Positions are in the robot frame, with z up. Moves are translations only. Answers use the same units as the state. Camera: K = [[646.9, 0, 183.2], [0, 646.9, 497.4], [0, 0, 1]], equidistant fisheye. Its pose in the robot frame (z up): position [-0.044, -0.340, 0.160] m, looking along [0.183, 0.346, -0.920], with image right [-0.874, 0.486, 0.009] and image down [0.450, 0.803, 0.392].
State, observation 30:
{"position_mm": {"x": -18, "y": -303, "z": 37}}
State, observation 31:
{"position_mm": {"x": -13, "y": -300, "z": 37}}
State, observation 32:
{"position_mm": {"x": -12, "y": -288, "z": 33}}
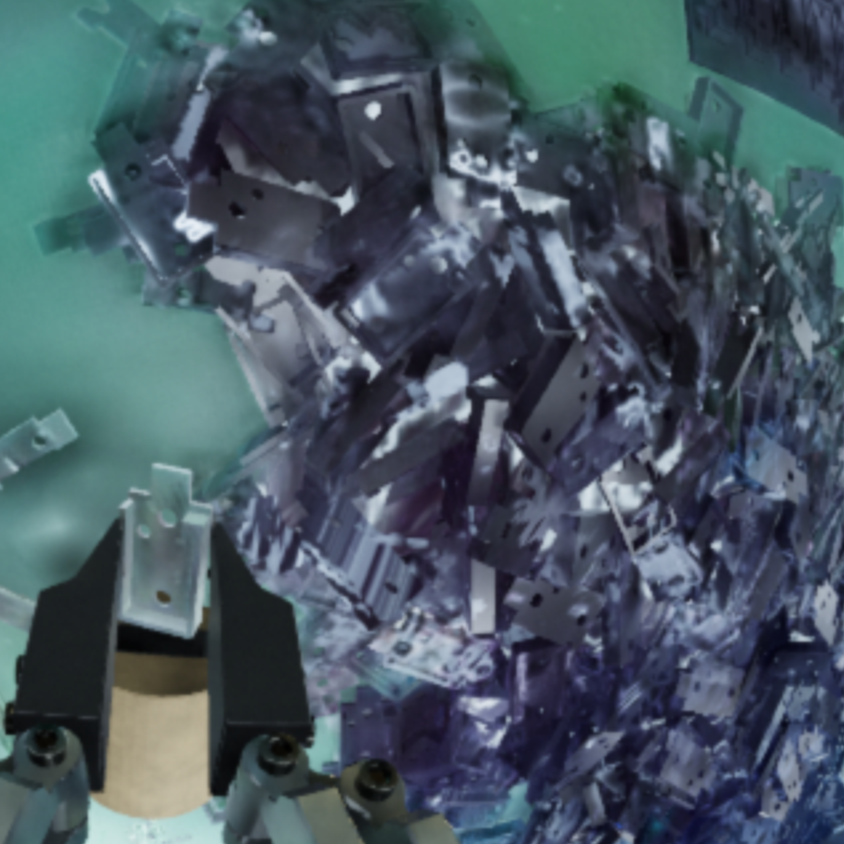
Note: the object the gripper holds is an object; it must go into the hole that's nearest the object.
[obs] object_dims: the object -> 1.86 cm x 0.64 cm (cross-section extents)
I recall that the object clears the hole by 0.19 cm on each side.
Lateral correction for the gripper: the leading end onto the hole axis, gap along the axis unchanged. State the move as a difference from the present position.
{"x": 0, "y": 0, "z": -1}

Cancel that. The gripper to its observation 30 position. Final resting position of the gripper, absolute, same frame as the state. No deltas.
{"x": -18, "y": -303, "z": 37}
